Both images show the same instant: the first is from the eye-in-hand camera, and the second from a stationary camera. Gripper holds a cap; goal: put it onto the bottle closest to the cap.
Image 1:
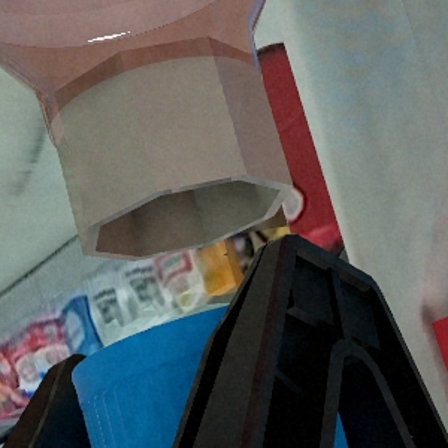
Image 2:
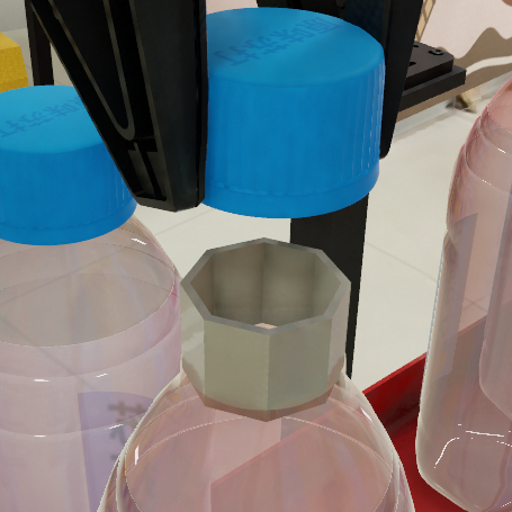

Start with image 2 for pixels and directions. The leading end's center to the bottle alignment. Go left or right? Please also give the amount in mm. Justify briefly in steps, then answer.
Leading end at (274, 165), bottle at (266, 282)
Gap along the axis ≈ 16.0 mm
Pushed straight on, it lands at (271, 254)
Its miss has a component of 4.1 px right
Scale that way ≈ 6.5 px/mm
Offset = 4.1 / 6.5 = 0.6 mm
Final answer: Left, 0.6 mm
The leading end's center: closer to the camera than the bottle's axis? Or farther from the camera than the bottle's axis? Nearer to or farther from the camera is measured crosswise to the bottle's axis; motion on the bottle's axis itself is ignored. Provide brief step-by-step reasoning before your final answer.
Image 2: leading end at (274, 165), bottle at (266, 282)
Image 1: leading end at (216, 341), bottle at (186, 221)
Let g be the gap along the axis, d the offset away from image 2's camera, and s the offset to the right in image 2
s ≈ 0.6 mm
In image 2 it looks 17.6 mm out along the axis: 0.82 g + 0.57 d = 17.6
In image 1 it looks 13.0 mm out along the axis: 0.96 g - 0.29 d - 0.03 s = 13.0
Solving: g = 16.0 mm, d = 7.9 mm
Final answer: Farther
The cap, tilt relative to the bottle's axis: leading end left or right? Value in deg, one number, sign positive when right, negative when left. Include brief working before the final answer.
Leading end at (274, 165)
10 mm back along its center line: (276, 103)
If it were straight, that would be at (276, 103)
The difference has a component of 0.3 px left
At about 7.0 px/mm, that's 0.3 / 7.0 = 0.0 mm
Its back end leans asin(0.0 / 10) = 0° that way
Final answer: 0
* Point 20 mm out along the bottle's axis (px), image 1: (230, 387)
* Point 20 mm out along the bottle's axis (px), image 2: (270, 165)
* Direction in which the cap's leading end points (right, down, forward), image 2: [-0.09, 0.85, 0.52]
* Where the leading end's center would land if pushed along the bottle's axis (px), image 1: (178, 201)
